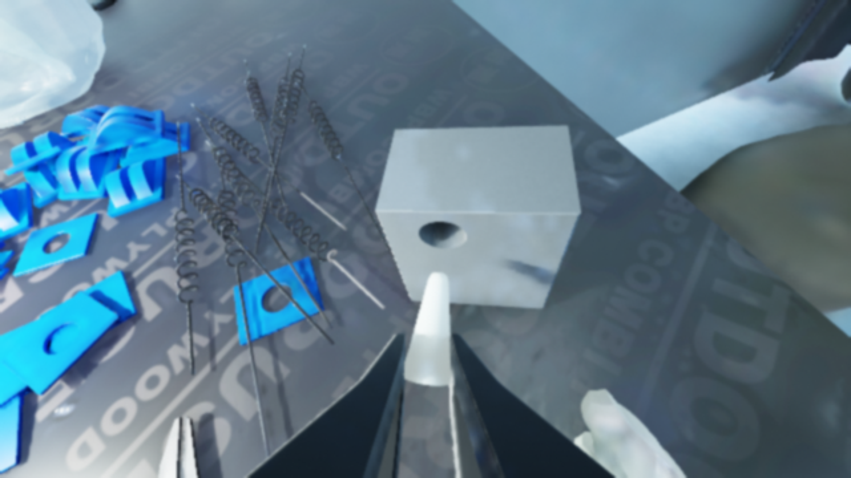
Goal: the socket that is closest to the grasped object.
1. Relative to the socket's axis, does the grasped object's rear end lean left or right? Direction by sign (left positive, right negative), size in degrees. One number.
+0.6
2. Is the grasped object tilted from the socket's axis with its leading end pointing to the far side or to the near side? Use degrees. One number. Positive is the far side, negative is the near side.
-22.4
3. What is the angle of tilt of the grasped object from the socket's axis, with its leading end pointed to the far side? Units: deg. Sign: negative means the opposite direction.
-22.4
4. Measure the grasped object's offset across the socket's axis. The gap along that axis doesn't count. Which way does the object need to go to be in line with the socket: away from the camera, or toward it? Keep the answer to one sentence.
It needs to go toward the camera.
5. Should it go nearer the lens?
Yes
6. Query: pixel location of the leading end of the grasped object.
(439, 272)
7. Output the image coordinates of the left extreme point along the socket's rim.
(418, 233)
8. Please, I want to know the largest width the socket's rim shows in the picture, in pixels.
48 px
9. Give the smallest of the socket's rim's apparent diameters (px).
26 px
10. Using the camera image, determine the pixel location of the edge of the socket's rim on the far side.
(441, 248)
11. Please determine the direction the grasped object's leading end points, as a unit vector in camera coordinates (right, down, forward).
[0.13, -0.98, 0.18]
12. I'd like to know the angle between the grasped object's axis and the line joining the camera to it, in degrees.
85.1°
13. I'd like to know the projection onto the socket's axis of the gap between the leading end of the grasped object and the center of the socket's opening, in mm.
12.7 mm
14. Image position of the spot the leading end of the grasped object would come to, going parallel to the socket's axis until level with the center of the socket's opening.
(442, 239)
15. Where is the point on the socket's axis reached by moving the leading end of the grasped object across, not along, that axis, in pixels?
(439, 268)
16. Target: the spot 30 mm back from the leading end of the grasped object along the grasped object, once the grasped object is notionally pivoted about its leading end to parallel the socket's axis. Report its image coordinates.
(429, 367)
